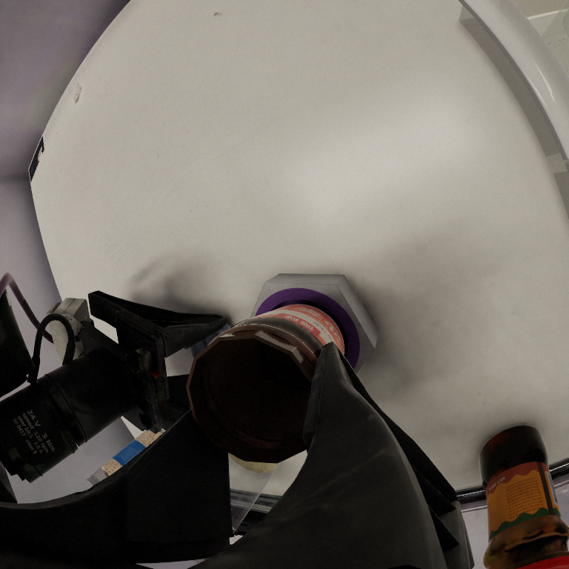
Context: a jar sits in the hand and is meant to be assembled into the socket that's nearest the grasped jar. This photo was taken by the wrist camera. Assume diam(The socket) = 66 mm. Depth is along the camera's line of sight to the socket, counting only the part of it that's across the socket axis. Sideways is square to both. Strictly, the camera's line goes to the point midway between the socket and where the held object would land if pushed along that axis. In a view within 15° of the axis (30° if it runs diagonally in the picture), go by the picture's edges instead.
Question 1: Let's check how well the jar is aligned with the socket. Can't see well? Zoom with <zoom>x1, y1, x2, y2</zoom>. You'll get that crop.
<zoom>150, 240, 420, 510</zoom>
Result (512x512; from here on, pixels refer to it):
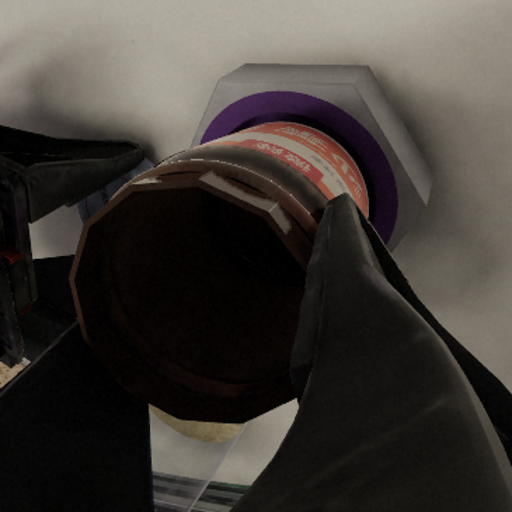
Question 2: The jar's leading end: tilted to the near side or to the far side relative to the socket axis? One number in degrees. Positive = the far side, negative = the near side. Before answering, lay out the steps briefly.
Leading end at (284, 204)
50 mm back along its center line: (248, 245)
If it were straight, that would be at (223, 283)
The difference has a component of 38.7 px to the near side
At about 2.5 px/mm, that's 38.7 / 2.5 = 15.5 mm
Its back end leans asin(15.5 / 50) = 18° that way, so its leading end points to the far side
Answer: 18
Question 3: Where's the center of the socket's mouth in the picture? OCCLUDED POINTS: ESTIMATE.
(290, 194)
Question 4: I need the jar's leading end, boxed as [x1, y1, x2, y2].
[209, 125, 364, 279]
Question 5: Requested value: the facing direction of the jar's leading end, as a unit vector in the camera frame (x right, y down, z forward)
[0.25, -0.01, 0.97]
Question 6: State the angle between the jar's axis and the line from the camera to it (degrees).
18 deg
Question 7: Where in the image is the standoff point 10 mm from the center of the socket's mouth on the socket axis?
(281, 207)
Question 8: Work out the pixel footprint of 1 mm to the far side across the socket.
2.2
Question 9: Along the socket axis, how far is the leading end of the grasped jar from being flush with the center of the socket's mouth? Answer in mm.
8.3 mm
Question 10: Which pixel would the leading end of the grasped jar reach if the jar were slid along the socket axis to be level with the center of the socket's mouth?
(292, 194)
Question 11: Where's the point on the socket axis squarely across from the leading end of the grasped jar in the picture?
(282, 205)
